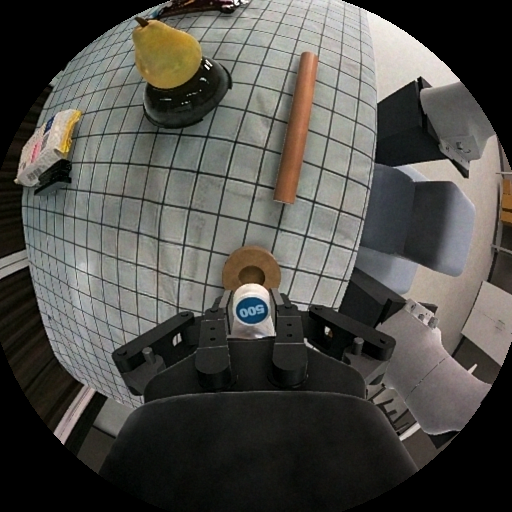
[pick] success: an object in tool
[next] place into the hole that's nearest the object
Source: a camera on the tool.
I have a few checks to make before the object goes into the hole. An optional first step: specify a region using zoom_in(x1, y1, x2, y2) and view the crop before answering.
zoom_in(220, 230, 320, 330)
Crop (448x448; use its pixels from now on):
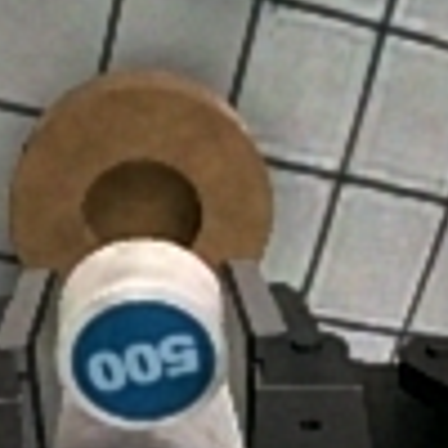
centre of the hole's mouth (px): (141, 217)
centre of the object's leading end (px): (141, 315)
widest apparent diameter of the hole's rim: 122 px
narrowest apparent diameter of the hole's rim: 112 px
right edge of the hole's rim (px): (202, 213)
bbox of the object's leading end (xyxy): [58, 239, 224, 383]
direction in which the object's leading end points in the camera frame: [-0.04, -0.27, 0.96]
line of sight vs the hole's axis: 22°

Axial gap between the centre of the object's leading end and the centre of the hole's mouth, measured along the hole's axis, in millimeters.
Unclear at this size: about 59 to 82 mm. A closer look would help.
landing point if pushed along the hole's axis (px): (134, 187)

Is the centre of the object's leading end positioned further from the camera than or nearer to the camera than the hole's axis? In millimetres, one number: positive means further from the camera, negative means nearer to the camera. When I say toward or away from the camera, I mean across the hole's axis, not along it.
-8

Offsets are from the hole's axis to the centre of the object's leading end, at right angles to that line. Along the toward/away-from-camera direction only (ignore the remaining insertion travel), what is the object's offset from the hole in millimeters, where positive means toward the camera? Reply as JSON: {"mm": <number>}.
{"mm": 8}

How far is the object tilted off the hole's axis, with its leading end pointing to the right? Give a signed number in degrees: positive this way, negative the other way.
0
